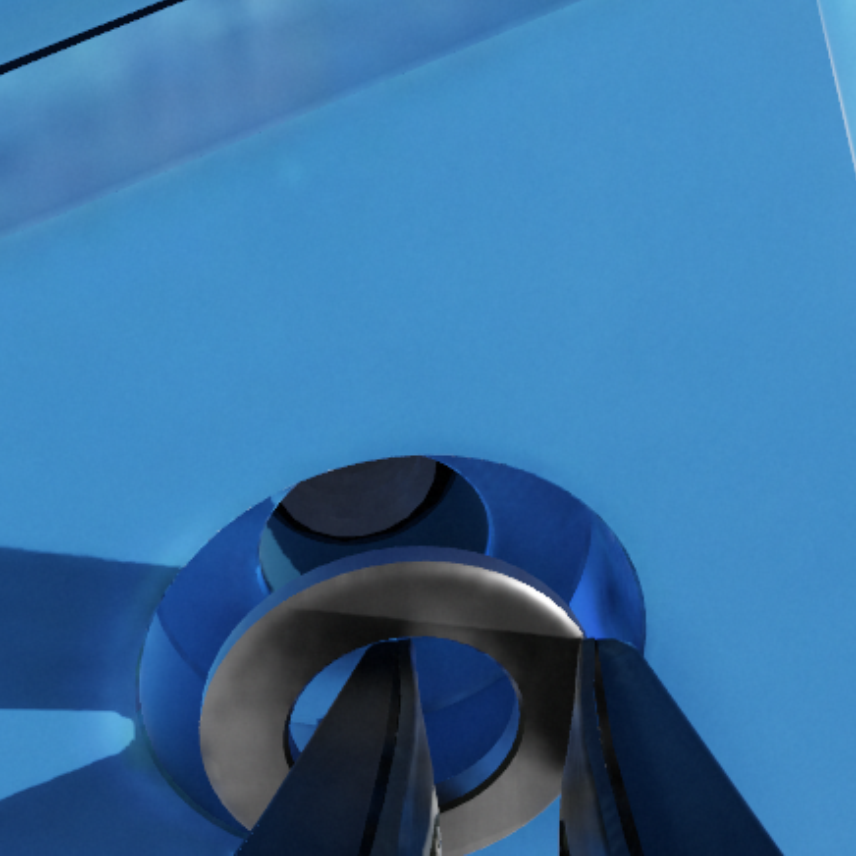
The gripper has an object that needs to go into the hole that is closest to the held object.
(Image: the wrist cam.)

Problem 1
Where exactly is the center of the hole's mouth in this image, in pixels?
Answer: (401, 672)
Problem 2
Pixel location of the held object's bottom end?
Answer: (402, 704)
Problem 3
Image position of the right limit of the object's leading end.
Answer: (594, 665)
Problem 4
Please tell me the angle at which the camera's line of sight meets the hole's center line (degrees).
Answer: 44°
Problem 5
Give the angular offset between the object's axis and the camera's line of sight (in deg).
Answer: 44°
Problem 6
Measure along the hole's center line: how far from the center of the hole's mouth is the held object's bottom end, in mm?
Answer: 3.7 mm
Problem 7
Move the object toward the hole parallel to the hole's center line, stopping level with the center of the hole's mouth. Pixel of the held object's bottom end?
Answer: (395, 669)
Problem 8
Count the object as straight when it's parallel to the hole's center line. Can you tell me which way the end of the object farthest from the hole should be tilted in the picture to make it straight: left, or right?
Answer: Right
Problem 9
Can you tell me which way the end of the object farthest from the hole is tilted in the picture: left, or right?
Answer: Left
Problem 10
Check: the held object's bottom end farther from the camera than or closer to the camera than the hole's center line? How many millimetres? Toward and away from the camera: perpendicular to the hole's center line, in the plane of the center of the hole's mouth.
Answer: closer, 0.5 mm
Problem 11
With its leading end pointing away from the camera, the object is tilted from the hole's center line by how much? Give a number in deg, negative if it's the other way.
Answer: 1
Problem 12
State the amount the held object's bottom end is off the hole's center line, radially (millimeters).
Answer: 0.6 mm
